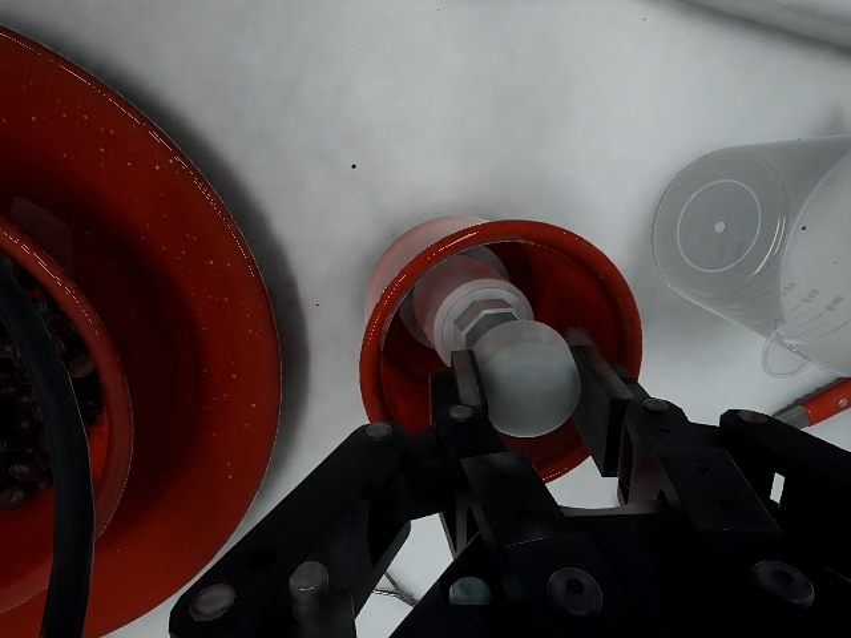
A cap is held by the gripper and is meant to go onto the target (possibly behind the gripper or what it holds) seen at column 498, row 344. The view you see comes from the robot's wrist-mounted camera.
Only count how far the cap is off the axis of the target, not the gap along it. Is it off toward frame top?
No
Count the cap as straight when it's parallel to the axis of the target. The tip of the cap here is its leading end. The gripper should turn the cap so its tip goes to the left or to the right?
So the tip goes to the left.
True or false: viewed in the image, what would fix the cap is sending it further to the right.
False
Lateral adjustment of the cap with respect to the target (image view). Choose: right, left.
Left
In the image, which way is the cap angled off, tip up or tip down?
Tip up
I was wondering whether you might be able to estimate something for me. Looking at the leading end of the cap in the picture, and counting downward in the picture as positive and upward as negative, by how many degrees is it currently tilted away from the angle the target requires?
-4°
